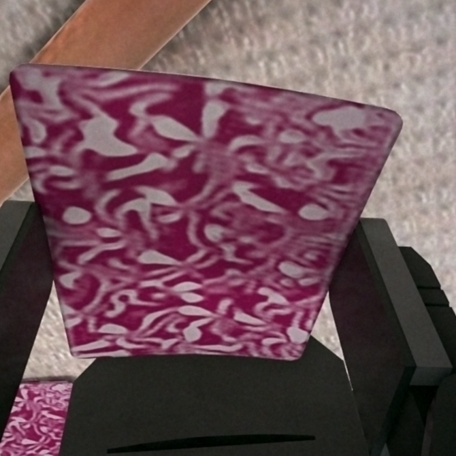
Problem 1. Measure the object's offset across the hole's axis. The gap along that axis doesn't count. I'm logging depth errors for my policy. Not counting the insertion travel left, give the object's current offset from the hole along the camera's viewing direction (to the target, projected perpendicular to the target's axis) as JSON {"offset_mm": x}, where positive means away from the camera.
{"offset_mm": 3.5}

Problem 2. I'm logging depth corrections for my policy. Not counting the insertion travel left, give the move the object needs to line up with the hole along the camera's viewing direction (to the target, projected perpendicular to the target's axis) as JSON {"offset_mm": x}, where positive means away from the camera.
{"offset_mm": -3.5}

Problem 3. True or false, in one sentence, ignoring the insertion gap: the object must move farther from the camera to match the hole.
False, it must not move farther from the camera.

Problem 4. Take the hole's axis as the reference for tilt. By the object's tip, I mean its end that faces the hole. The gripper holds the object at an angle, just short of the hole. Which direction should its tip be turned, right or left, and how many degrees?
Right, 5 degrees

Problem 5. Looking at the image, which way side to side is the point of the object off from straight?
Left

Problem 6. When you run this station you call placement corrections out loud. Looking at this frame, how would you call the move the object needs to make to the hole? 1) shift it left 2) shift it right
2

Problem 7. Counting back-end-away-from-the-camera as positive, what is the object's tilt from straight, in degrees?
-15 degrees
